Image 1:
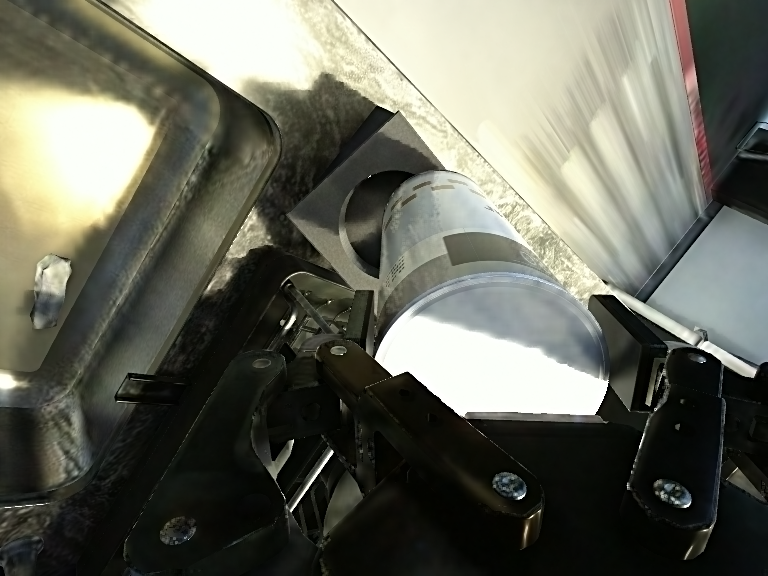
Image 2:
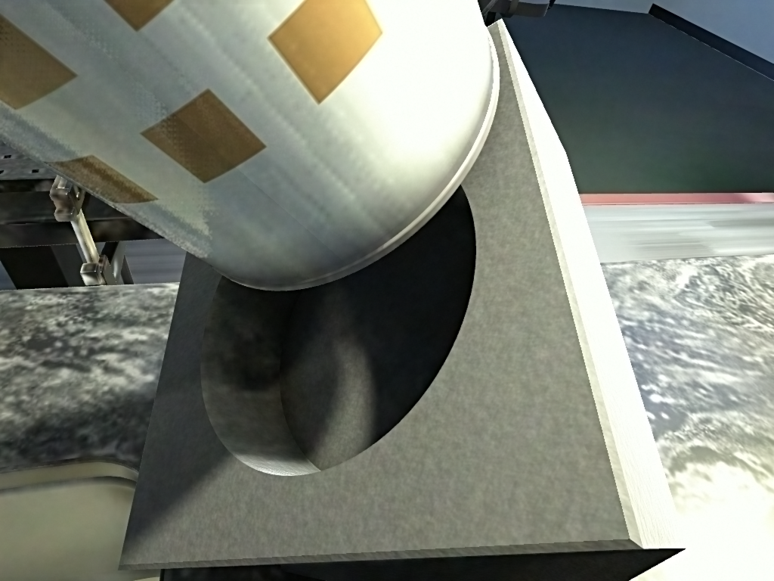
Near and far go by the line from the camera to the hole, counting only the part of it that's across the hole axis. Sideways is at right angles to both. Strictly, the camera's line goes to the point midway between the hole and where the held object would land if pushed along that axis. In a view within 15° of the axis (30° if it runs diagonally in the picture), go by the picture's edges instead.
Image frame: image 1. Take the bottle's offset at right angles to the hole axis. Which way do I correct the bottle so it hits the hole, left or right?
left

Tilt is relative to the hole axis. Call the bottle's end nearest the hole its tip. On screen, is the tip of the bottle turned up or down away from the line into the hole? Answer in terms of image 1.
up

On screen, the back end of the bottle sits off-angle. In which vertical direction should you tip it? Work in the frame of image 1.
Up

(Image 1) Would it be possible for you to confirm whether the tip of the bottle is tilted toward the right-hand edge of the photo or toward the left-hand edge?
It is tilted toward the left-hand edge.

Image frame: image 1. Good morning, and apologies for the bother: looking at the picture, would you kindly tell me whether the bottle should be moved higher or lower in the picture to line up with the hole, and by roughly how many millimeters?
Lower, by 4.2 mm

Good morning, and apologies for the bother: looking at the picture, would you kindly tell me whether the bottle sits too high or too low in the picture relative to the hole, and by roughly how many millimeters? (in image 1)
Too high, by 4.2 mm
